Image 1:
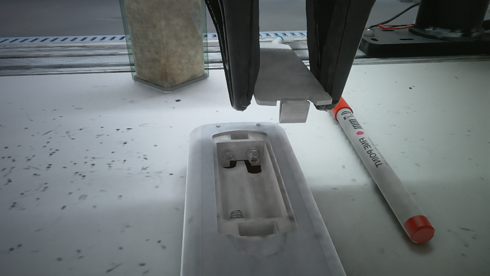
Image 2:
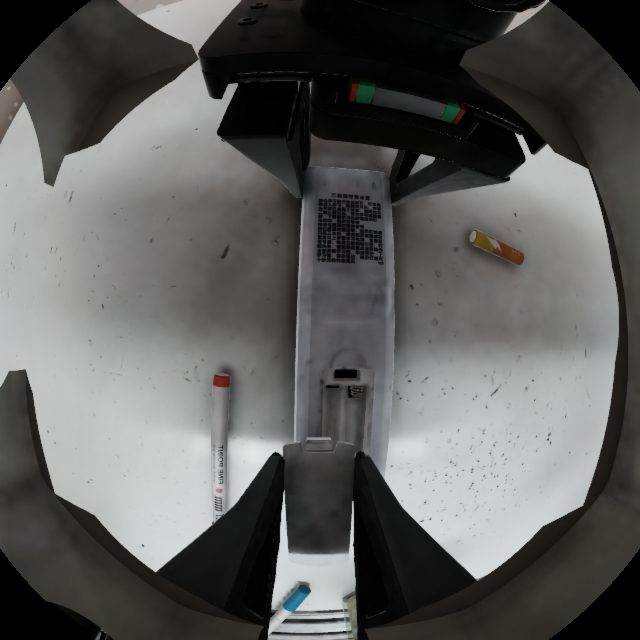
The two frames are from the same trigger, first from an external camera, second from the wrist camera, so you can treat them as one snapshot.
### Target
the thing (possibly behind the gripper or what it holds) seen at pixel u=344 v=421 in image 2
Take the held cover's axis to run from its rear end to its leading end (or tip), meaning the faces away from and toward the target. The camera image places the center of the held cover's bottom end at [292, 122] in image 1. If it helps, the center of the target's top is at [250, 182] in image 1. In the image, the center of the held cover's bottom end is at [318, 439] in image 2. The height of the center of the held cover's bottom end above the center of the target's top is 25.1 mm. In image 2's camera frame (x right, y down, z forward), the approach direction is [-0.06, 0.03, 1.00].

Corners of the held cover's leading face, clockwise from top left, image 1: [278, 121], [303, 120], [305, 123], [280, 124]
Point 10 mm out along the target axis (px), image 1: [251, 160]
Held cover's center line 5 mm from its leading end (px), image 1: [294, 109]
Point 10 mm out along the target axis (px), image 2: [347, 428]
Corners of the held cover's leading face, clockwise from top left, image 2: [306, 436], [330, 436], [330, 441], [306, 441]
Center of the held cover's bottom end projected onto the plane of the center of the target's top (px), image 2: [315, 418]
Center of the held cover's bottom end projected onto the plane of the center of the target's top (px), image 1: [287, 182]

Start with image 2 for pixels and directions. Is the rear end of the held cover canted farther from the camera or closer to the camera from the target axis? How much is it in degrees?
4.0 deg closer

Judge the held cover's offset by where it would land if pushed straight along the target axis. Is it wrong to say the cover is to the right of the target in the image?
Yes

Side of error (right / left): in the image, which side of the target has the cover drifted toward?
Left

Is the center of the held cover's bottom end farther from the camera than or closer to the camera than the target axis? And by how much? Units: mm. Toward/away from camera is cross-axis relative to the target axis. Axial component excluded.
6 mm closer

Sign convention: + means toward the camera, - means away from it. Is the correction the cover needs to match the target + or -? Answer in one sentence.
The correction is -.
